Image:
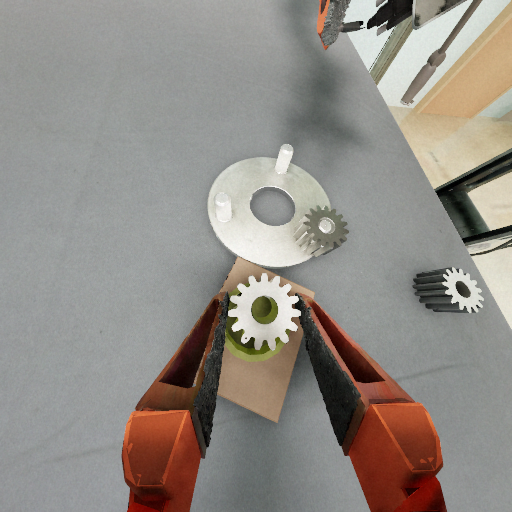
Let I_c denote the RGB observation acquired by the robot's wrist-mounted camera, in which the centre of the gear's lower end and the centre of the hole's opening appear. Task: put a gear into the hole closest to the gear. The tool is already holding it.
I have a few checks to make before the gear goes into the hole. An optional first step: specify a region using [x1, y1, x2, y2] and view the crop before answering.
[190, 240, 360, 410]
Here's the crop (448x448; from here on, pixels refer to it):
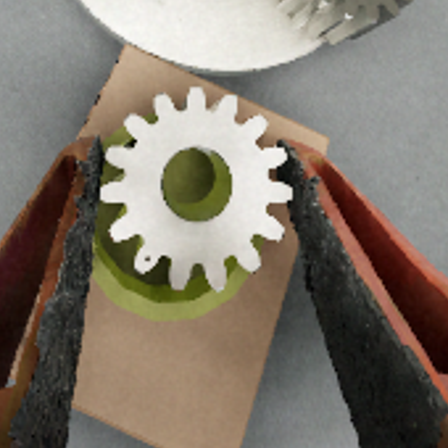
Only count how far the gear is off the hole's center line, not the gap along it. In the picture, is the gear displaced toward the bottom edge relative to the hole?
No
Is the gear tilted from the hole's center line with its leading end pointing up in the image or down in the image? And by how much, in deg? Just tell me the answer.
Up, 3°
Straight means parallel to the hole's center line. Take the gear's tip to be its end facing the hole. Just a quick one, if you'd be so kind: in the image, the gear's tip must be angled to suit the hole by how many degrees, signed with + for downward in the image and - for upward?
+3°
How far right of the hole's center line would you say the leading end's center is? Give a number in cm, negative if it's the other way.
0.37
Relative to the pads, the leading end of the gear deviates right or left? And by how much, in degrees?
Left, 1°
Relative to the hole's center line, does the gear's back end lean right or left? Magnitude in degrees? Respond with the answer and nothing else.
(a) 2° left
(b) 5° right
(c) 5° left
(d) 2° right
c
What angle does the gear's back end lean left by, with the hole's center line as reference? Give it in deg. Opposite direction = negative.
5
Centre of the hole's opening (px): (173, 208)
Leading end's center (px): (188, 174)
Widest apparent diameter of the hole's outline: 178 px
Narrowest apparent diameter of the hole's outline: 162 px
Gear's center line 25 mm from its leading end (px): (196, 183)
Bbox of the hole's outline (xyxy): [90, 125, 253, 302]
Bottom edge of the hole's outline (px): (173, 303)
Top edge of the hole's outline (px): (173, 124)
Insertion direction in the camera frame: [-0.13, 0.30, 0.94]
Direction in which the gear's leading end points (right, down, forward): [-0.04, 0.26, 0.97]
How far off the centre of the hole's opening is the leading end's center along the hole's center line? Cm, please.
Hard to tell from nearly end-on: probably 0.00 to 0.80 cm. A side view would help.
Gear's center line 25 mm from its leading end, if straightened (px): (206, 176)
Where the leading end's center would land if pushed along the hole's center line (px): (186, 174)
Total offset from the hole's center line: 0.95 cm
